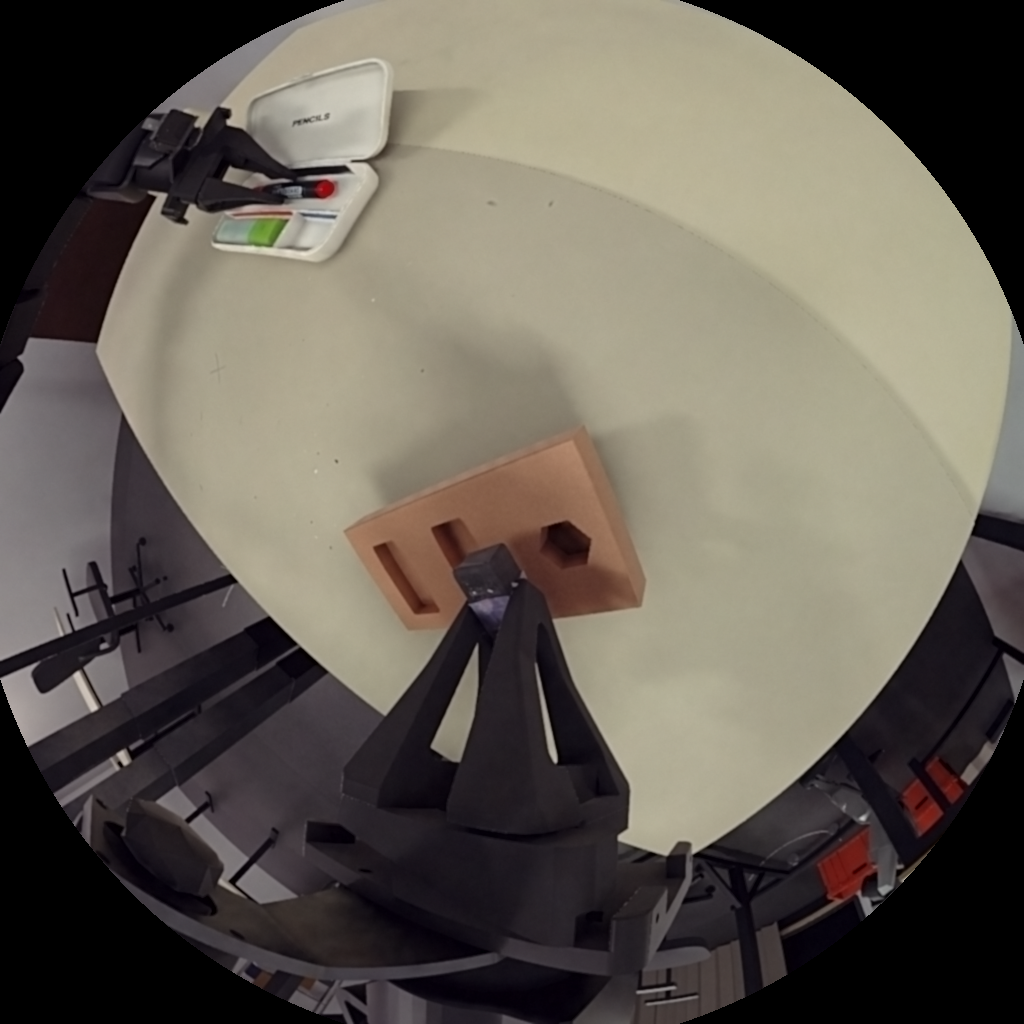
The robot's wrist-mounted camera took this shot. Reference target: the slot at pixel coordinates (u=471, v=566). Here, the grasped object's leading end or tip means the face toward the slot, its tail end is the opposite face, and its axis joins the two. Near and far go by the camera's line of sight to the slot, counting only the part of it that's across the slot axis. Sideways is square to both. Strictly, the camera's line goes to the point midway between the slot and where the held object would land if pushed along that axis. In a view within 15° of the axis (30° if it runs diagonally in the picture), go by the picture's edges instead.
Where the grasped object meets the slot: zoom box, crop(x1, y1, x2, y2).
crop(400, 430, 710, 740)
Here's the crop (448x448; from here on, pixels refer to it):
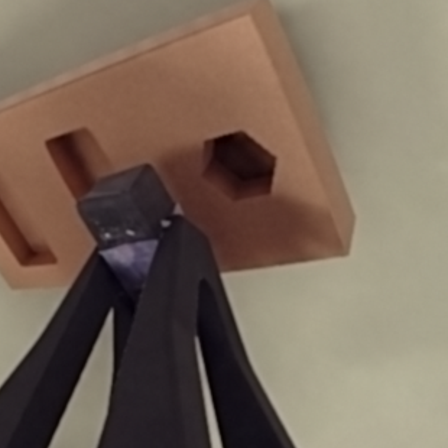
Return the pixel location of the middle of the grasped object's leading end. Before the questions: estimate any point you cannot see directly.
(164, 234)
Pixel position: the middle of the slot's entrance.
(102, 197)
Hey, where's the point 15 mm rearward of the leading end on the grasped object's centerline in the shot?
(144, 274)
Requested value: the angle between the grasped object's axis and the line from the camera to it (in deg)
43°
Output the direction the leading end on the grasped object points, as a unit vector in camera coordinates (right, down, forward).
[0.30, -0.43, 0.85]
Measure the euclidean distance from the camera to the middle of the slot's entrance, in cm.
15.6 cm
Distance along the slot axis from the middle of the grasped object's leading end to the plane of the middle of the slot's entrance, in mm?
14.6 mm
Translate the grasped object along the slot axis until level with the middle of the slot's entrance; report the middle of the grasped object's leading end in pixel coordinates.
(185, 201)
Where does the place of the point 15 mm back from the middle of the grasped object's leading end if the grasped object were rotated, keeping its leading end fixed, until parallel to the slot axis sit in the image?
(138, 274)
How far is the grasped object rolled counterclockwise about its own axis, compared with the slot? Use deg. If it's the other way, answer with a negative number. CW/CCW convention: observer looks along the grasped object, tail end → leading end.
0
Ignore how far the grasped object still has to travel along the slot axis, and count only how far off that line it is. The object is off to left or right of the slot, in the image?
Right
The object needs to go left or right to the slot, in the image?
Left
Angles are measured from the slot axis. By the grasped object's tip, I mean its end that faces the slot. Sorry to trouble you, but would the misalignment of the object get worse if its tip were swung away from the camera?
Yes
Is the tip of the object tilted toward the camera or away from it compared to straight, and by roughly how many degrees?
Away from the camera, 4°
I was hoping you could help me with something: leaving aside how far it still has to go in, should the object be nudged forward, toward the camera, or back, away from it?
back
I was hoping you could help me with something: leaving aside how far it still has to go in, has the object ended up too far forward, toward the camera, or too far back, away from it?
forward
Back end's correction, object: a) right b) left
b
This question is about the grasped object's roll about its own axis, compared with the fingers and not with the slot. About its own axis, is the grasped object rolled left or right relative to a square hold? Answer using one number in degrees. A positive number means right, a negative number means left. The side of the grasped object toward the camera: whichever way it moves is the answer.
0
